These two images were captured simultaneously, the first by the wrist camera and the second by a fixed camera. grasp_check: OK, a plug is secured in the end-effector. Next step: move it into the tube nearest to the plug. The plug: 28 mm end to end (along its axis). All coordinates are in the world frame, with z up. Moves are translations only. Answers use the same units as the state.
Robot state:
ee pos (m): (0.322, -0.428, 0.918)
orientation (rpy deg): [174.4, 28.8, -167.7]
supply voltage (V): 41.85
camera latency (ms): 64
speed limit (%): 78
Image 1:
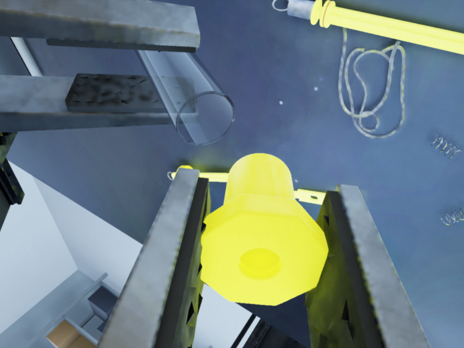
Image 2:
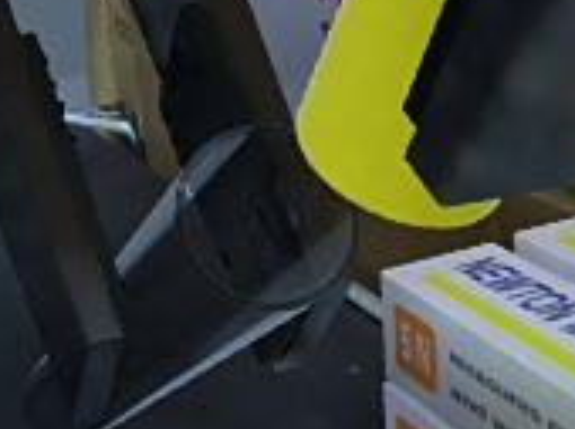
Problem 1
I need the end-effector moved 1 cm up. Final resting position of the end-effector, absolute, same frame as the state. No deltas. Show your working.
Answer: Now at (0.322, -0.428, 0.918)
Move by (0.000, 0.000, 0.010)
x: 0.322 + 0.000 = 0.322
y: -0.428 + 0.000 = -0.428
z: 0.918 + 0.010 = 0.928
So: (0.322, -0.428, 0.928)
